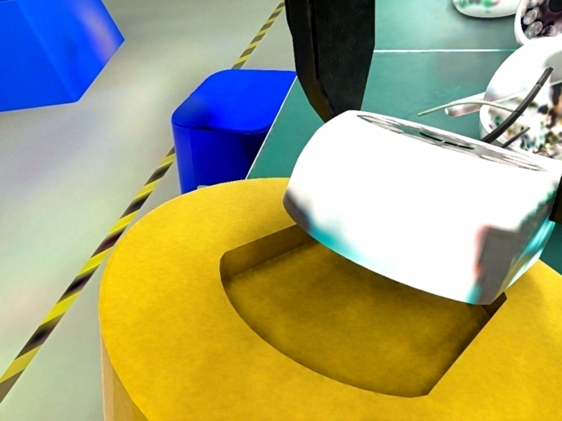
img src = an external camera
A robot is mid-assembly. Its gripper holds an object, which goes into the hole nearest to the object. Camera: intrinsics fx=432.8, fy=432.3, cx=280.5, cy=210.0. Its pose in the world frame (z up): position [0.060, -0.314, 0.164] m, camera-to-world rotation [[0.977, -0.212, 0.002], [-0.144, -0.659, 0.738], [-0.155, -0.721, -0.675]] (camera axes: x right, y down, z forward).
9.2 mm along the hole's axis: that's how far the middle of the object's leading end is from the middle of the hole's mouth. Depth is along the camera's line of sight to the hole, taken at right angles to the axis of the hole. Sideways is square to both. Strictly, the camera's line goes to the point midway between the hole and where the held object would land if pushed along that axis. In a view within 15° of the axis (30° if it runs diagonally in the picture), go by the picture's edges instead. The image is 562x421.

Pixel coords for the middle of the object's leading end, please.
(411, 232)
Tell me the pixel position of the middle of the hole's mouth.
(366, 275)
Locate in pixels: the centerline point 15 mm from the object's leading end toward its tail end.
(429, 186)
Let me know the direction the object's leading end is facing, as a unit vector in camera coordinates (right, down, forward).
[-0.24, 0.91, 0.33]
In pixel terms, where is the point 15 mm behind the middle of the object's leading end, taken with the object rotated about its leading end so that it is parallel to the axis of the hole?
(426, 187)
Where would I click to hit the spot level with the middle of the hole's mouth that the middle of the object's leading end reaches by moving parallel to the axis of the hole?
(403, 257)
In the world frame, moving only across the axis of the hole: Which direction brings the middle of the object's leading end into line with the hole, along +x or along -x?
-x
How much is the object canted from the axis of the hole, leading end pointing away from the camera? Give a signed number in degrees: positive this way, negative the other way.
-8
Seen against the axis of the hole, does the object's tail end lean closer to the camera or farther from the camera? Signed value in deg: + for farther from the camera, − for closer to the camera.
8
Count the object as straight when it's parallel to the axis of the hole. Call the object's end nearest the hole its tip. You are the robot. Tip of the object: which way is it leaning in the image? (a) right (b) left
b
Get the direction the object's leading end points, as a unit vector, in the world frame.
[-0.43, -0.32, -0.84]
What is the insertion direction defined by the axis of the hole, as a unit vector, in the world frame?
[-0.33, -0.23, -0.91]
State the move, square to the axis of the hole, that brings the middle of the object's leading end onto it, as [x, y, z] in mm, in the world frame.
[-14.6, -9.6, 7.8]
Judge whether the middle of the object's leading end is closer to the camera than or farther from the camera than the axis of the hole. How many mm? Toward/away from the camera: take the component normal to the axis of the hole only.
17.1 mm farther
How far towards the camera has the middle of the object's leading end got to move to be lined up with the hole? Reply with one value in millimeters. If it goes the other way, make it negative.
17.1
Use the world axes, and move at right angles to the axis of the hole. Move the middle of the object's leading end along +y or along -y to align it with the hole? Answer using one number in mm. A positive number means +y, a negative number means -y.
-9.6
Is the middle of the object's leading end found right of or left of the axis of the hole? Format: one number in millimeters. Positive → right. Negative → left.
8.7
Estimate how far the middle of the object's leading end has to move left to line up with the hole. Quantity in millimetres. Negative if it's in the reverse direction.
8.7
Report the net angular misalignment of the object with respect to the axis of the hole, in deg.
8
